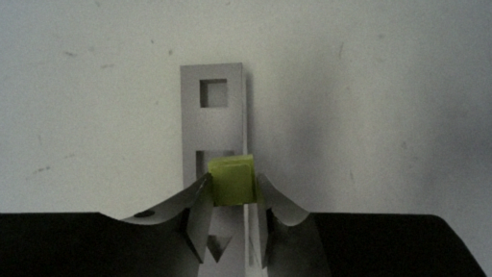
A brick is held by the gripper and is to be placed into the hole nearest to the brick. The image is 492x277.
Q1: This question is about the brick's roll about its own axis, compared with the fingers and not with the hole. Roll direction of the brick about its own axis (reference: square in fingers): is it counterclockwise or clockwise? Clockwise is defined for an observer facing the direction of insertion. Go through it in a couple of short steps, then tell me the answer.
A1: Across its leading end, its midline runs from (214, 177) to (254, 174)
Square in the fingers, that would run from (213, 175) to (254, 175)
So it's rolled about 5° counterclockwise
Answer: Counterclockwise
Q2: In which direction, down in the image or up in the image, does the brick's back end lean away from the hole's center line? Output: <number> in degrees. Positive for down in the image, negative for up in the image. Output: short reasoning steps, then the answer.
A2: Leading end at (234, 175)
20 mm back along its center line: (232, 183)
If it were straight, that would be at (229, 182)
The difference has a component of 1.3 px down in the image
At about 1.43 px/mm, that's 1.3 / 1.43 = 0.9 mm
Its back end leans asin(0.9 / 20) = 3° that way, so its leading end points up in the image
Answer: 3
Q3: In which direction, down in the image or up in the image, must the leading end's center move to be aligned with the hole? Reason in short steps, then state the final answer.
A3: Leading end at (234, 175), hole at (215, 169)
Gap along the axis ≈ 7.0 mm
Pushed straight in, it lands at (235, 173)
Its miss has a component of 3.6 px down in the image
Scale that way ≈ 1.19 px/mm
Offset = 3.6 / 1.19 = 3.0 mm
Answer: Up
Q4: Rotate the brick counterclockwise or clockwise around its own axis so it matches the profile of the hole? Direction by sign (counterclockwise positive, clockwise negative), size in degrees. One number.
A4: -4
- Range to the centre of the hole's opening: 16.9 cm
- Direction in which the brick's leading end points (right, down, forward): [-0.01, -0.08, 1.00]
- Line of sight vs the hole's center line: 18 deg
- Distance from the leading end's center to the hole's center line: 17.4 mm
